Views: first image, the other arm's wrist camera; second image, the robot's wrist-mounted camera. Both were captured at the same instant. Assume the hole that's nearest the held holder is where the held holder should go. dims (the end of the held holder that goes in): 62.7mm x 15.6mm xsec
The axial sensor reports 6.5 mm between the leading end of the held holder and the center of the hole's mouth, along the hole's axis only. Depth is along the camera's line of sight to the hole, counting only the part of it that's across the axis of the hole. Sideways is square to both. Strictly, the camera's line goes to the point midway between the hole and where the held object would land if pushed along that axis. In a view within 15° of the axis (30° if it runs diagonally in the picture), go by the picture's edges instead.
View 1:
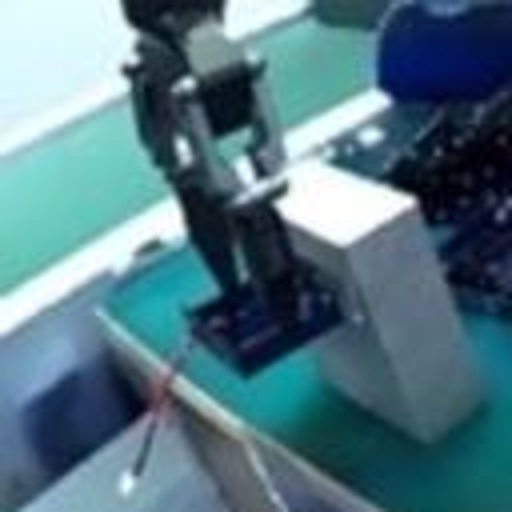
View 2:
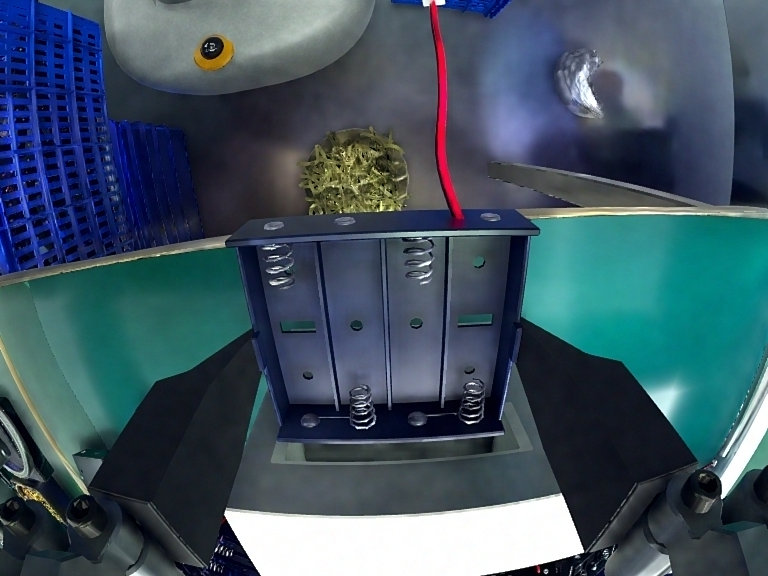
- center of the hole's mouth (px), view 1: (318, 282)
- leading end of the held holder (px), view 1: (309, 286)
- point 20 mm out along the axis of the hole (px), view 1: (286, 303)
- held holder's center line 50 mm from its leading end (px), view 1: (224, 333)
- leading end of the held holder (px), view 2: (390, 424)
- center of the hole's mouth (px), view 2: (401, 435)
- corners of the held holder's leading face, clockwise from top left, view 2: (288, 406), (492, 399), (504, 437), (277, 444)
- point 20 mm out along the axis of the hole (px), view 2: (401, 382)
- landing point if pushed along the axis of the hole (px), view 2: (390, 440)
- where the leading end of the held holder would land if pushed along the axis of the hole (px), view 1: (320, 279)
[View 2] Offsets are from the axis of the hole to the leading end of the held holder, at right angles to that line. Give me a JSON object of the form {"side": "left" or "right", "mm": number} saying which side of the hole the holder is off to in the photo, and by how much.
{"side": "left", "mm": 3}
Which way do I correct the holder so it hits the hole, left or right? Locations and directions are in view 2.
right
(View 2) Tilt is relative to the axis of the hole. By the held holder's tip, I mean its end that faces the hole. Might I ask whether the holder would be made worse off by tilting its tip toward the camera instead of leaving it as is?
No
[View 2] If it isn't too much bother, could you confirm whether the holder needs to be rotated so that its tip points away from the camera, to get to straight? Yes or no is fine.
No
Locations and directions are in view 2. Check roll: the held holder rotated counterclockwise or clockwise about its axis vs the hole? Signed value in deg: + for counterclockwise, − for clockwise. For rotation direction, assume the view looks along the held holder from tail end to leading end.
-1.3
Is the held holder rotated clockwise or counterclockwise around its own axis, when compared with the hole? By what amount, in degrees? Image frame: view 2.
clockwise, 1.3 deg
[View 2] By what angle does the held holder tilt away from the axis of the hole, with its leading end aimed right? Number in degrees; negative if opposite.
0.6
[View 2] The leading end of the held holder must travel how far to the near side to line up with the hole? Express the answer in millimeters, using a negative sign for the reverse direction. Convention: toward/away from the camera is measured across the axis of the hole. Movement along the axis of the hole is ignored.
-2
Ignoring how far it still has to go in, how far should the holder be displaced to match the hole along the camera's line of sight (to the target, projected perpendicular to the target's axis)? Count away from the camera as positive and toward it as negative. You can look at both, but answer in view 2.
+2 mm
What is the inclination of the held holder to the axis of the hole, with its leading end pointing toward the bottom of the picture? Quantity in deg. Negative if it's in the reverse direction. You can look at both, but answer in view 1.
3.6
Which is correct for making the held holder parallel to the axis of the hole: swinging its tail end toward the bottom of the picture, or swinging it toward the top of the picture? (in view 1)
down
